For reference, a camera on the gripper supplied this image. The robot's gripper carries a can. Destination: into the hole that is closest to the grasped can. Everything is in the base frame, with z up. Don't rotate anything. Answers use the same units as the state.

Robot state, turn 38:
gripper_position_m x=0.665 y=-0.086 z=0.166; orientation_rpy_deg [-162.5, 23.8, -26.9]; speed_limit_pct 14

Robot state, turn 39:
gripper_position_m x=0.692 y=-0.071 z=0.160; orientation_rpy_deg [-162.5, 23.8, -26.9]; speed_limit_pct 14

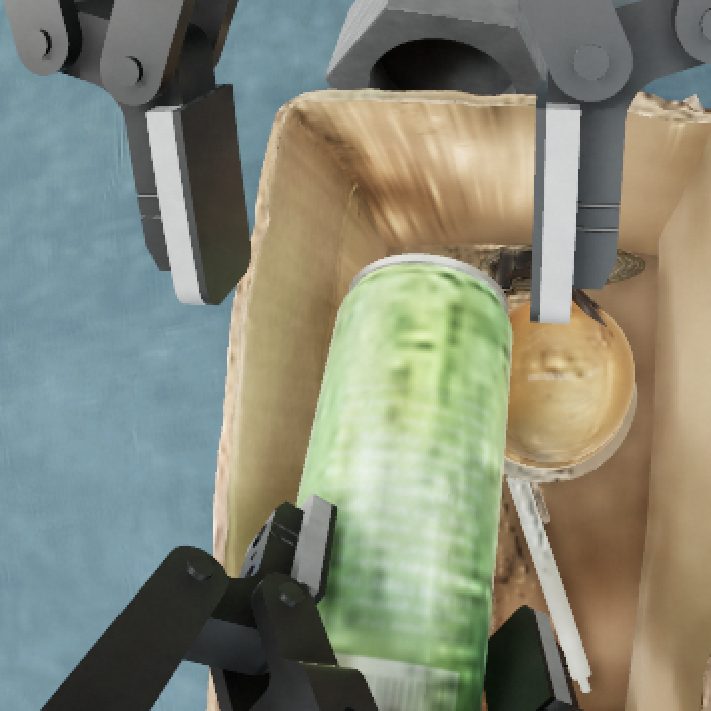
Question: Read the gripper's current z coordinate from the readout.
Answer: 0.160 m
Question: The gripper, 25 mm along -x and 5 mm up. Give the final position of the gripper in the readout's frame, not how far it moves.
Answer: x=0.667 y=-0.071 z=0.165
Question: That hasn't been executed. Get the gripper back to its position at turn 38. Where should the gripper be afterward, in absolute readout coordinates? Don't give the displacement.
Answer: x=0.665 y=-0.086 z=0.166
